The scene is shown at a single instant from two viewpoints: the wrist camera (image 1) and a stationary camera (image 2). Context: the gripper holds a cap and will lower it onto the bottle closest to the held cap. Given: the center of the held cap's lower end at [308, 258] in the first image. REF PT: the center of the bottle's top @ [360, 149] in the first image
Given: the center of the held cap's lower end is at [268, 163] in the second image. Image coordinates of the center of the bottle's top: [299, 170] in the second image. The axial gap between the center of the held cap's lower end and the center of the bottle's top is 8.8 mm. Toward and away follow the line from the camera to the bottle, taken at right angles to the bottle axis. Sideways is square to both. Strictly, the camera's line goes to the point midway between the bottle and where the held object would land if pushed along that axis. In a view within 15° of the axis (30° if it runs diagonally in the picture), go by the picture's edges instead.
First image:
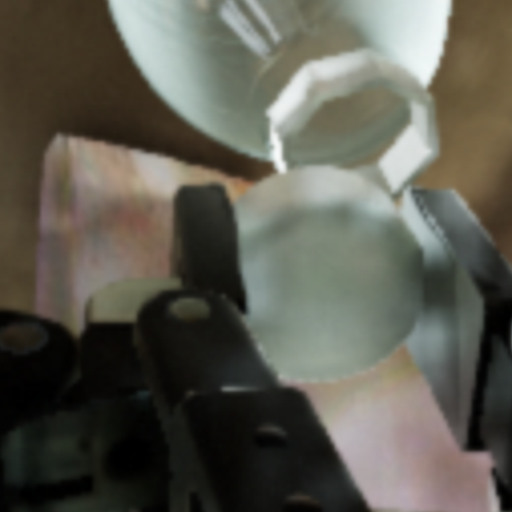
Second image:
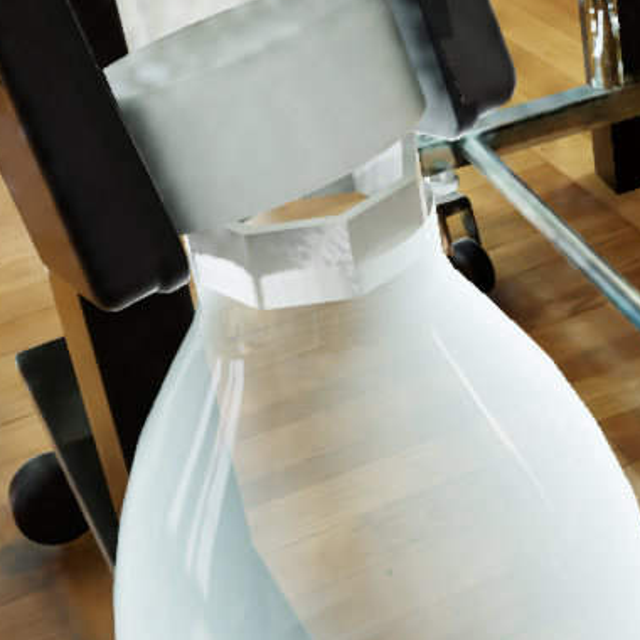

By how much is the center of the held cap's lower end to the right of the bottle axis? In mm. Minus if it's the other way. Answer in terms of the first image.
-13.0

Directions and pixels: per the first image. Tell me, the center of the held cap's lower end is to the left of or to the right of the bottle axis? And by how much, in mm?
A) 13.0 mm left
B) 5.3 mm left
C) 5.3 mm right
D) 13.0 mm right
A

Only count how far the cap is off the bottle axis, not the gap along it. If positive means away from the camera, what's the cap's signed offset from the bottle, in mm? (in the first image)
+8.4 mm

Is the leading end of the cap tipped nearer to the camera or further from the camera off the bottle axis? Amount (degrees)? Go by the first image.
14.7 degrees further

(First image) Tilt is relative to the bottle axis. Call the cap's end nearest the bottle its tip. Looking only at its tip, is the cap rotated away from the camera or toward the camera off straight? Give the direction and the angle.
Away from the camera, 14.7°

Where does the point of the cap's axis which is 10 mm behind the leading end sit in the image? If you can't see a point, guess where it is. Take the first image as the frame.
[320, 289]

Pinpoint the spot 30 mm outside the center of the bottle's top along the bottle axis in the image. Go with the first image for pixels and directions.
[424, 282]

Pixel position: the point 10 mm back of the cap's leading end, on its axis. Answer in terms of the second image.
[225, 58]

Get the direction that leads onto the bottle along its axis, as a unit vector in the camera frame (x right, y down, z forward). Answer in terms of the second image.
[0.19, 0.88, 0.43]

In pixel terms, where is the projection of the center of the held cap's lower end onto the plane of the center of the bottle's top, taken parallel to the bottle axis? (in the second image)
[286, 249]

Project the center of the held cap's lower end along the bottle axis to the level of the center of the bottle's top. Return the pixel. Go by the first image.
[295, 221]
